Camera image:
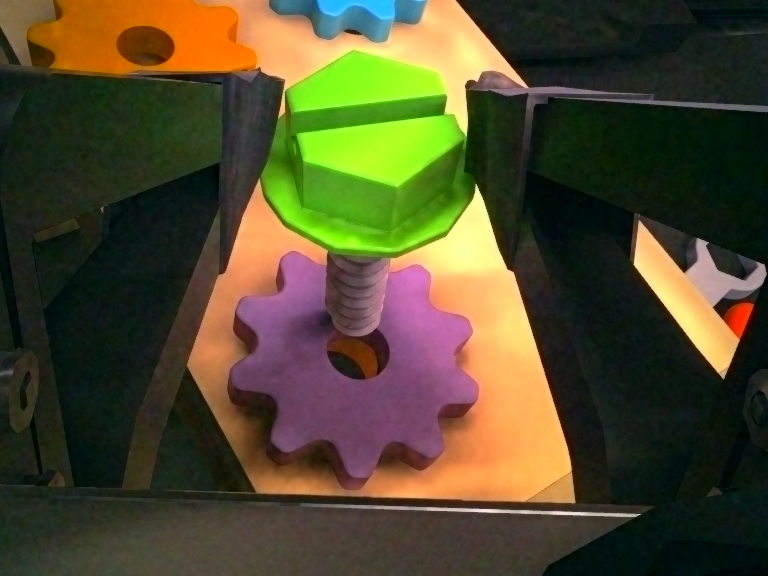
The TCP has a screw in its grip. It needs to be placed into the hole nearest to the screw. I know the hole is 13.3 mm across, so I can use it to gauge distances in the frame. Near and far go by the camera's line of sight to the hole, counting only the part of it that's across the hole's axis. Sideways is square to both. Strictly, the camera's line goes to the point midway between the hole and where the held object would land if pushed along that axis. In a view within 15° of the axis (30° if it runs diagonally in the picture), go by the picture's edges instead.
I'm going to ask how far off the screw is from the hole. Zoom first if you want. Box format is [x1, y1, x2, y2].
[230, 140, 520, 430]
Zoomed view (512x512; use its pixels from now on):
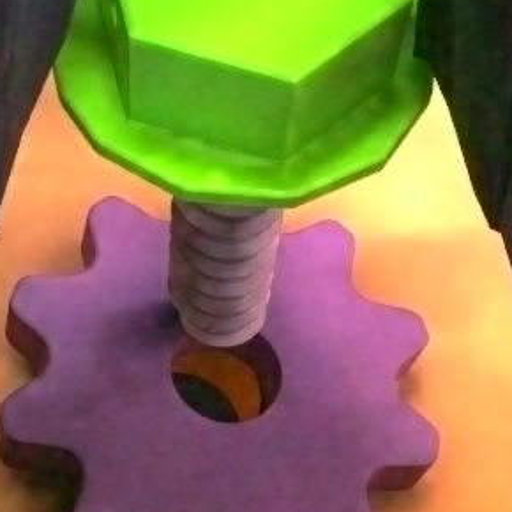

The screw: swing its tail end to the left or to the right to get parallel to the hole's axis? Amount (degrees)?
right, 8°

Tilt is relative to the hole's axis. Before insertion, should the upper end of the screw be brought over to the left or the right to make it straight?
right

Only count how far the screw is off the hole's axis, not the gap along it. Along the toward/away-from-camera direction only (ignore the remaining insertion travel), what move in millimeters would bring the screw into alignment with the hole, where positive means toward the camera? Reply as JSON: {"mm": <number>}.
{"mm": 6.2}

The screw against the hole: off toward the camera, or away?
away
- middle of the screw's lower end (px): [221, 307]
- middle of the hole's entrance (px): [226, 370]
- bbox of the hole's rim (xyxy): [171, 320, 281, 422]
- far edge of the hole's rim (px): [246, 325]
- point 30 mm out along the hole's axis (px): [286, 241]
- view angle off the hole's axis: 28°
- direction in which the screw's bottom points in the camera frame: [-0.09, 0.52, 0.85]
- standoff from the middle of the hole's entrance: 2.2 mm
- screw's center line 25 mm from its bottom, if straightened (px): [268, 196]
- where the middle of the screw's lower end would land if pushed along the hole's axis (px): [217, 316]
